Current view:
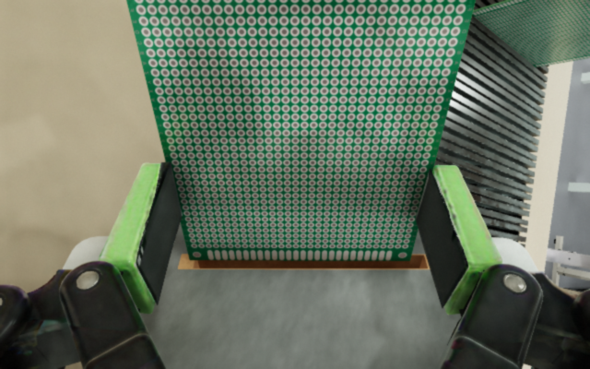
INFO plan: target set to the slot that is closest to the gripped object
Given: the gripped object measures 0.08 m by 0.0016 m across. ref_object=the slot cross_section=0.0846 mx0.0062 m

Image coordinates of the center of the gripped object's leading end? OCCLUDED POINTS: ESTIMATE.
(299, 259)
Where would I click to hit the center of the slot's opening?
(310, 261)
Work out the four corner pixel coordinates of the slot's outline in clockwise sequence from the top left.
(195, 254), (424, 255), (428, 268), (192, 268)
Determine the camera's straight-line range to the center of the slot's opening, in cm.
15.3 cm
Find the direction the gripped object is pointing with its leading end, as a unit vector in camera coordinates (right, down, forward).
[0.00, 0.79, 0.62]
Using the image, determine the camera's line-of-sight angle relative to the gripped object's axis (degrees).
41 degrees
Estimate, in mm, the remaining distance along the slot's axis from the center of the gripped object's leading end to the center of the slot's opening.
1.0 mm
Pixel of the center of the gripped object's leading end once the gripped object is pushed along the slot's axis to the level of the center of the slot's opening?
(299, 260)
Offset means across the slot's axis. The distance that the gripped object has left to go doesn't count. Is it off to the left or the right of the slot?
left
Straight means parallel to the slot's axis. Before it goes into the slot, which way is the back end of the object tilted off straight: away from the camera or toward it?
The back end is tilted 4° away from the camera.
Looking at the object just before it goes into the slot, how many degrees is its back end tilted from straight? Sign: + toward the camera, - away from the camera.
-4°
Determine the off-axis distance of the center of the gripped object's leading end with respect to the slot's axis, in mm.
3.9 mm
